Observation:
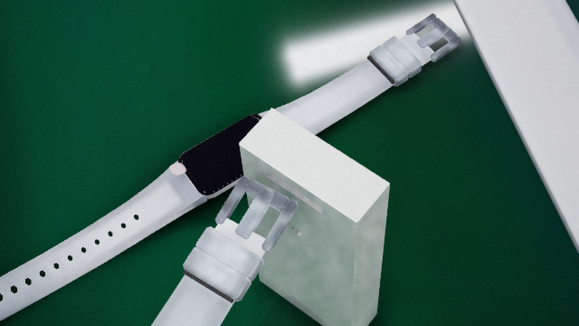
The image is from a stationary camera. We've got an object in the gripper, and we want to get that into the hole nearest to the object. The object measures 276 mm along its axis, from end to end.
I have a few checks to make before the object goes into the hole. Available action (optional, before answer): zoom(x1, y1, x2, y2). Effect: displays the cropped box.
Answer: zoom(110, 76, 360, 326)
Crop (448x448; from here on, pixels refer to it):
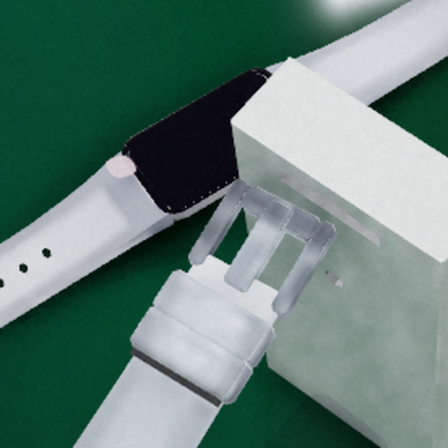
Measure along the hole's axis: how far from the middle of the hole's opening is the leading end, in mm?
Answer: 4.6 mm
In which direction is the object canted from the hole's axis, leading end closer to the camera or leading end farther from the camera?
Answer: closer
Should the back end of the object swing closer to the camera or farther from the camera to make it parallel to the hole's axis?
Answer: closer
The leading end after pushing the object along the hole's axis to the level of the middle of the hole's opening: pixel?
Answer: [306, 182]
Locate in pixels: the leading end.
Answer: [290, 200]
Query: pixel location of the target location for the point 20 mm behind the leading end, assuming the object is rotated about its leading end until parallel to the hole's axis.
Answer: [216, 283]
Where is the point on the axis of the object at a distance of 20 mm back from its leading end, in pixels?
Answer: [226, 296]
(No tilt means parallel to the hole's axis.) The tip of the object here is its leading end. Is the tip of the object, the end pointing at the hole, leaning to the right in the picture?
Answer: No
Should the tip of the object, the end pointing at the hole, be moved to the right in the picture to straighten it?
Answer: Yes
